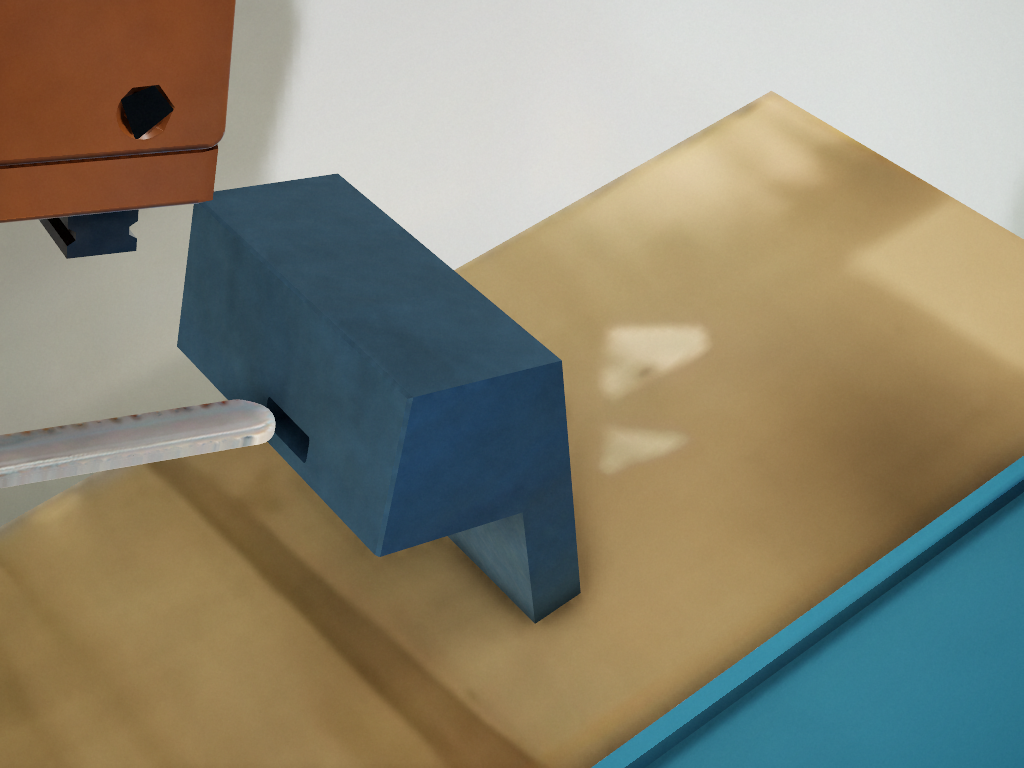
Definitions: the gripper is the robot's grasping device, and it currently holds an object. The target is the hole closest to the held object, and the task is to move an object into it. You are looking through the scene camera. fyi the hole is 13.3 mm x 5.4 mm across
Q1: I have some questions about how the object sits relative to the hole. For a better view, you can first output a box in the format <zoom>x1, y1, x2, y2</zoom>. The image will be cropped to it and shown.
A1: <zoom>60, 320, 310, 570</zoom>
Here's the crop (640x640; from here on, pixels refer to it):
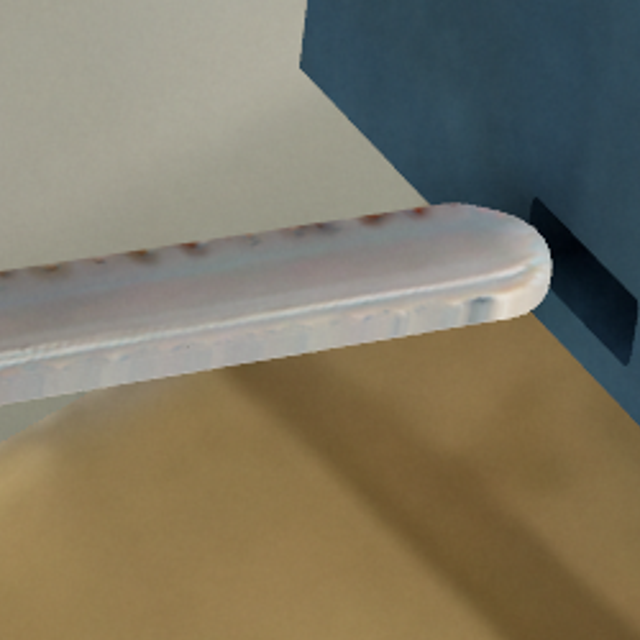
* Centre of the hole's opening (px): (580, 280)
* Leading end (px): (546, 253)
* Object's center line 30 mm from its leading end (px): (106, 323)
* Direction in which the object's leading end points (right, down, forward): [0.84, -0.14, 0.52]
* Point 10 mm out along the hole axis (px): (447, 313)
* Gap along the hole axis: 0.3 mm
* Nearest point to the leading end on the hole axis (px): (575, 282)
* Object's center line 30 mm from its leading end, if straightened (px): (132, 353)
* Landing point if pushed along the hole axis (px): (550, 252)
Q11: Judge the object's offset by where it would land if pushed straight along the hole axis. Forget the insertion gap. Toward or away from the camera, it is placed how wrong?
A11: Too far away from the camera
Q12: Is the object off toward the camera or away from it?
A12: away
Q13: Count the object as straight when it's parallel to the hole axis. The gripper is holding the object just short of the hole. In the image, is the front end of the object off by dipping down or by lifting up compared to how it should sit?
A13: down
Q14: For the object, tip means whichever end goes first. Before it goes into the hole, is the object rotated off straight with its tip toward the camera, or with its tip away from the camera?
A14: It's rotated with its tip toward the camera.
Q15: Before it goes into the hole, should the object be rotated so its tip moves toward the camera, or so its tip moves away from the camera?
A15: It should be rotated so its tip moves away from the camera.
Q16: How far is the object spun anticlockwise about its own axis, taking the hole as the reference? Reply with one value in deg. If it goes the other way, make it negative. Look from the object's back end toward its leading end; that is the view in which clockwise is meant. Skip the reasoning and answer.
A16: -8
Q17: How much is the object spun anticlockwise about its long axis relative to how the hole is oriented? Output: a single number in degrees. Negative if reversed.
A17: -8
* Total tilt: 7°
